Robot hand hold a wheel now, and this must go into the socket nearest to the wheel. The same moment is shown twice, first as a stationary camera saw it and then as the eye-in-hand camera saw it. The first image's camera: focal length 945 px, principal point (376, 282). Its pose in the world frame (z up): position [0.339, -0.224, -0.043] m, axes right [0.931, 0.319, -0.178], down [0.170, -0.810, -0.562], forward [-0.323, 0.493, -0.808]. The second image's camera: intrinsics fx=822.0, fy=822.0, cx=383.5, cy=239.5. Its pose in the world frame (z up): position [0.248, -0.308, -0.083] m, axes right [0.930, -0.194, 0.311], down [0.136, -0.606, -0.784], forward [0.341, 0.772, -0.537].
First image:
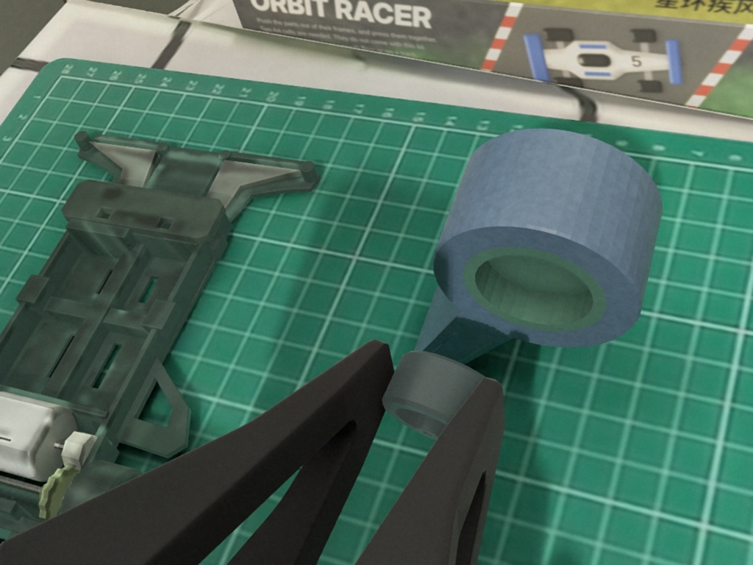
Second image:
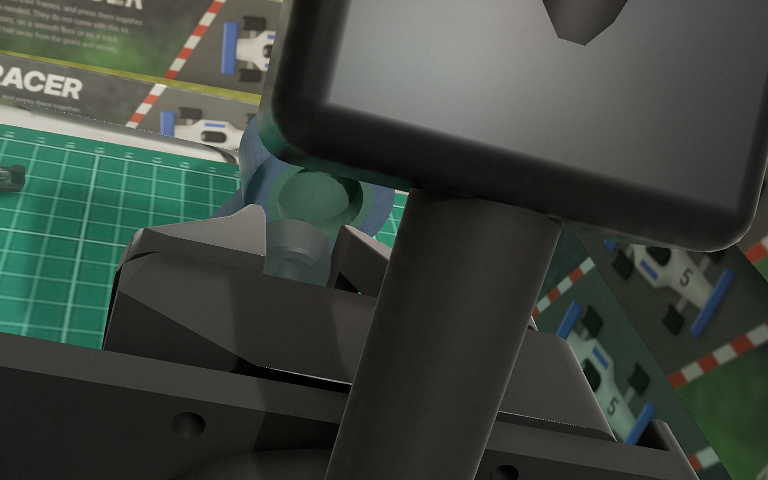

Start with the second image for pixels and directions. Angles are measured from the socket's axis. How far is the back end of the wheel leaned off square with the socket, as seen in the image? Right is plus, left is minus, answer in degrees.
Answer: -11°
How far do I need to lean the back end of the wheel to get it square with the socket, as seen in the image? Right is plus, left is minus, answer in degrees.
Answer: 11°
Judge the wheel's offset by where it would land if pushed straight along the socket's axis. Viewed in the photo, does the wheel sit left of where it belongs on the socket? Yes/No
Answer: Yes
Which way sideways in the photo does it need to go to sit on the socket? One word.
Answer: right
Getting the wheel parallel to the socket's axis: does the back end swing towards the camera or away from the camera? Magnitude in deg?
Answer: Towards, 4°
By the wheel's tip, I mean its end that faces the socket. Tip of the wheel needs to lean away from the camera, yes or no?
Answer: Yes
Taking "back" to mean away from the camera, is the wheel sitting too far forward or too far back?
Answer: too far forward
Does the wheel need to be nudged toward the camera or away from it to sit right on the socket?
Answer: Away from it
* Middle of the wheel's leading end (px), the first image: (453, 375)
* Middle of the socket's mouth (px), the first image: (532, 291)
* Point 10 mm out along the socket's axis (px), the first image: (520, 333)
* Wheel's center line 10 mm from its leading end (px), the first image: (432, 421)
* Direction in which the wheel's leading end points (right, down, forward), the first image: [0.41, -0.85, 0.32]
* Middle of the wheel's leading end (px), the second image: (289, 247)
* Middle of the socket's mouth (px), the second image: (320, 201)
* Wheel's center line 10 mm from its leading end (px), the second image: (287, 276)
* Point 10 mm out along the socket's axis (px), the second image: (325, 222)
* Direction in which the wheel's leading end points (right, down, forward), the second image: [-0.02, -0.69, 0.73]
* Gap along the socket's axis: 21.1 mm
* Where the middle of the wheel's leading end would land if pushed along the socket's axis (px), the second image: (281, 200)
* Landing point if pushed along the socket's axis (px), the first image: (481, 287)
